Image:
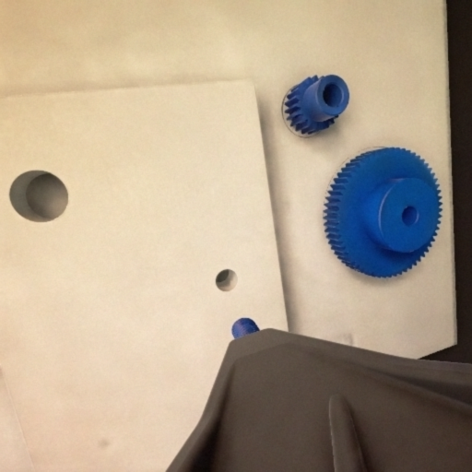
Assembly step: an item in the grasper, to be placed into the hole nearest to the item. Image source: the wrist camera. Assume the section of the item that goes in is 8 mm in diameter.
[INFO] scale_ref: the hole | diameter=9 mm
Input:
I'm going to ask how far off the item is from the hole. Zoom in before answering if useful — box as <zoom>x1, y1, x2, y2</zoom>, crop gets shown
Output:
<zoom>160, 260, 280, 380</zoom>
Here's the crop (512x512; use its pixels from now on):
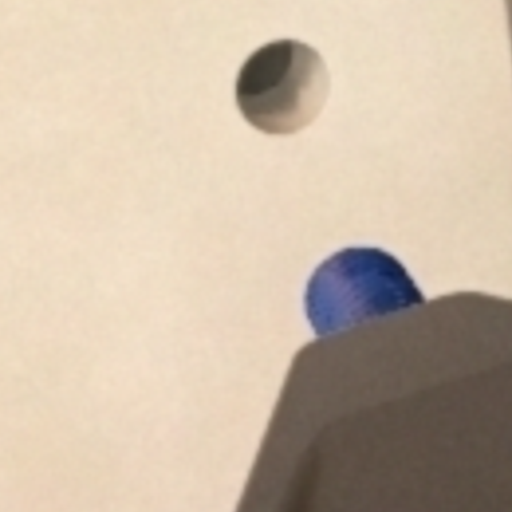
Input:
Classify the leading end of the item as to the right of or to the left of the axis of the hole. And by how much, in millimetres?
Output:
left, 1.4 mm
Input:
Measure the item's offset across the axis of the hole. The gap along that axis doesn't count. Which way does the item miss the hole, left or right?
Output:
left
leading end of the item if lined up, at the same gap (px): x=374, y=184
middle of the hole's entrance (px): x=284, y=88
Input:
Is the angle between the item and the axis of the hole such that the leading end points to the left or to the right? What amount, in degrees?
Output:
right, 3 deg
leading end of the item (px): x=356, y=293
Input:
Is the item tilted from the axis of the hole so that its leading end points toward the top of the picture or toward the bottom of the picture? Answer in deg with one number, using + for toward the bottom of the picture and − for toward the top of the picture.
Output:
-1
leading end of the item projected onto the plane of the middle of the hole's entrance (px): x=270, y=175
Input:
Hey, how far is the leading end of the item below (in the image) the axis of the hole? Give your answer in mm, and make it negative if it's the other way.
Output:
8.4
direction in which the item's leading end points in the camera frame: [-0.24, -0.15, 0.96]
